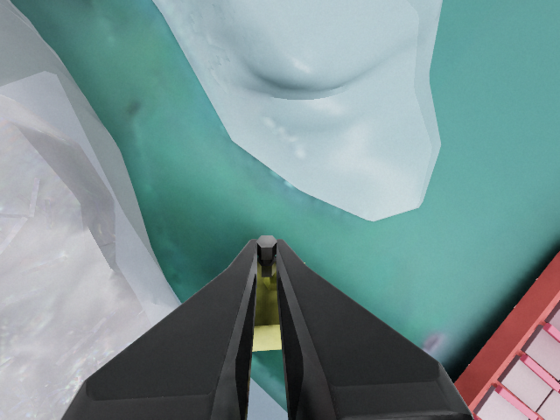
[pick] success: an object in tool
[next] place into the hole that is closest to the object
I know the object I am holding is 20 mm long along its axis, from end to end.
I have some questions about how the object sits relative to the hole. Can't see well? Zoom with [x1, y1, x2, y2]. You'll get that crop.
[220, 200, 320, 300]
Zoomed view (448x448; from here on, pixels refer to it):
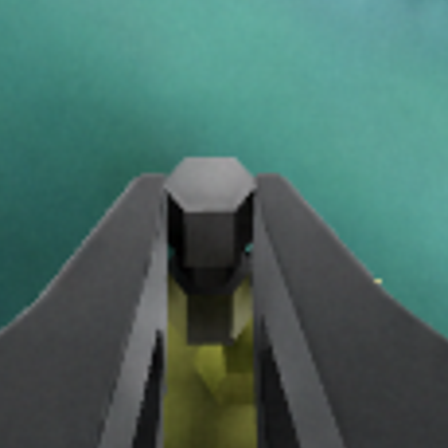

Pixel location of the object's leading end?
(208, 318)

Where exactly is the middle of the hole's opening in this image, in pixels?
(249, 357)

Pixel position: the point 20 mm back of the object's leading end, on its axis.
(209, 178)

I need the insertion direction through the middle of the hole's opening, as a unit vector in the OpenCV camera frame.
[0.03, 0.78, 0.63]

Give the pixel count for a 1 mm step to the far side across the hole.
7.8

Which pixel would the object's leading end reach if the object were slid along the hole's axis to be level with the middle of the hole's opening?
(210, 336)

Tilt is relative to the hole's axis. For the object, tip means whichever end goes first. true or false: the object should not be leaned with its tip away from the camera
false

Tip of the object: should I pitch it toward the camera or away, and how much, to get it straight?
Away, 8°

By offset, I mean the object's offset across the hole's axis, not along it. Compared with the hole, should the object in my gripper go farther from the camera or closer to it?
It should go closer to the camera.

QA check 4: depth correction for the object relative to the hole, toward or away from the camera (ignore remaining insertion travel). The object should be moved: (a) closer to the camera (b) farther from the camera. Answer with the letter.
a

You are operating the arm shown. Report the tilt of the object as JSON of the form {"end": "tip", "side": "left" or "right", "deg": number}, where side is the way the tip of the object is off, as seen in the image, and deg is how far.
{"end": "tip", "side": "left", "deg": 4}

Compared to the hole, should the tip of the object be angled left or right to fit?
Right.

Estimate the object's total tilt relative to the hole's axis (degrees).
9°
